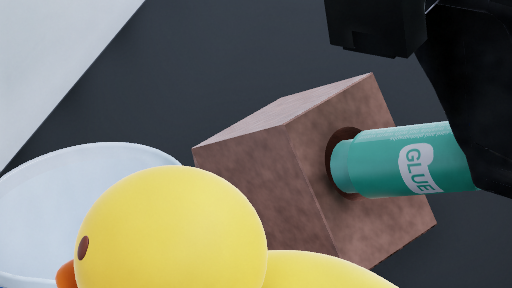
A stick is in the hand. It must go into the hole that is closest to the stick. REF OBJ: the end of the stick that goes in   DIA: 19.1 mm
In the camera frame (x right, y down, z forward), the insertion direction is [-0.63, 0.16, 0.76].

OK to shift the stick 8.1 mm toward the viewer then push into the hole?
Not yet. That move goes the wrong way. Swing the stick's back end 6° toward the top of the picture and 5° toward the viewer, pivoting on its leading end. Shift the stick 8.1 mm away from the viewer. Then guide it straight in.
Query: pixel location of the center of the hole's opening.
[353, 163]
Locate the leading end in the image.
[348, 166]
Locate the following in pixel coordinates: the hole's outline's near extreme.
[325, 170]
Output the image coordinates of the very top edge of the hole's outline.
[344, 126]
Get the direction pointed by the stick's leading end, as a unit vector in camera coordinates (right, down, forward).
[-0.71, 0.08, 0.70]
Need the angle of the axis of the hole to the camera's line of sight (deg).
43
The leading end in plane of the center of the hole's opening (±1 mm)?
No
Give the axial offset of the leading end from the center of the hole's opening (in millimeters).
6.4
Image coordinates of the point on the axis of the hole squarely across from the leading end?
[368, 160]
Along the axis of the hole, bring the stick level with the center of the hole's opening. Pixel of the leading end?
[333, 170]
